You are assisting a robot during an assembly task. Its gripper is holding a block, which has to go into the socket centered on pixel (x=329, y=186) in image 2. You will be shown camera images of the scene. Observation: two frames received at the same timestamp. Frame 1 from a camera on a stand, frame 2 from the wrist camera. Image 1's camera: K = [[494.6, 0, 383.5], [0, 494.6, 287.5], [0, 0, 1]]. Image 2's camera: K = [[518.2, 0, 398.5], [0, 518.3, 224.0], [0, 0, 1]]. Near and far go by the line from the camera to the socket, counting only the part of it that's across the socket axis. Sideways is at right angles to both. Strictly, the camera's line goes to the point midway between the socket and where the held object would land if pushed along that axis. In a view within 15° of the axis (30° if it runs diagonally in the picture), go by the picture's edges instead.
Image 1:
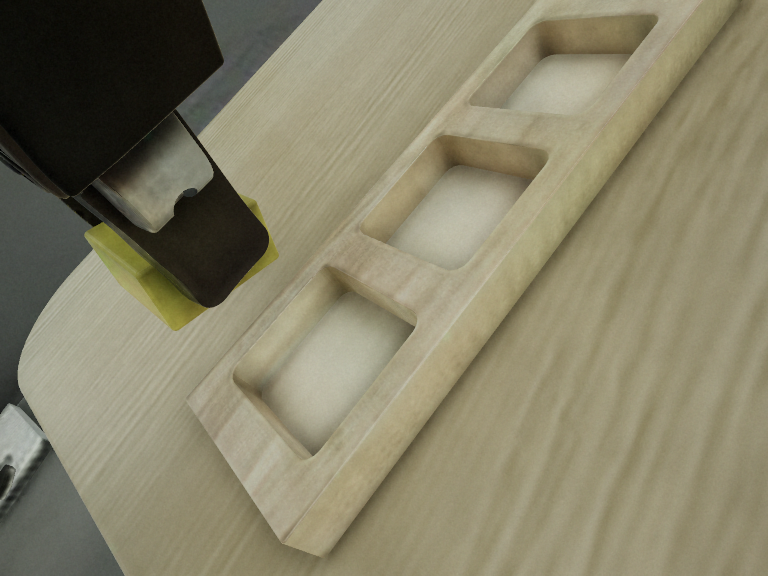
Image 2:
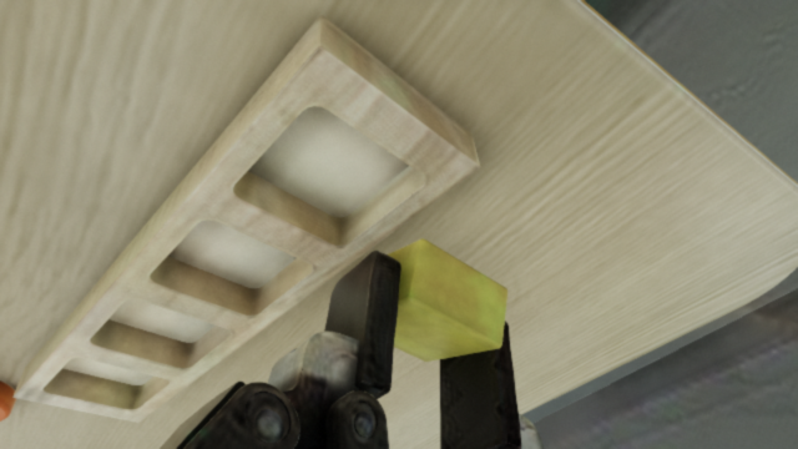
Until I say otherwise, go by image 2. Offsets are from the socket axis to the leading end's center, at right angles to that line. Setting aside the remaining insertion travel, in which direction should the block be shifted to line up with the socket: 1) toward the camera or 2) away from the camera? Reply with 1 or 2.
1
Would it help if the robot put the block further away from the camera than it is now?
No
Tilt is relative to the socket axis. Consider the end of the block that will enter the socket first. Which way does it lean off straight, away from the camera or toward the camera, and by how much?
Toward the camera, 9°
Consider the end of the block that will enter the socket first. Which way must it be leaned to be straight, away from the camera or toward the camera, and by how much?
Away from the camera, 9°
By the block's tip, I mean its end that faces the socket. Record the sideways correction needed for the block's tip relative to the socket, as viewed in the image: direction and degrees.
Left, 16°
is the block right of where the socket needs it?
yes
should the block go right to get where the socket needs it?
no
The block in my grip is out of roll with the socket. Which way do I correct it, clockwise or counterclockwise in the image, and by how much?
Clockwise, by 6°.
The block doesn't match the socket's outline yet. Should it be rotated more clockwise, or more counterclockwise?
It should be rotated more clockwise.
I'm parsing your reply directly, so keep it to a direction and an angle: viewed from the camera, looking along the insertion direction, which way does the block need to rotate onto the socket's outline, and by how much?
clockwise 6°
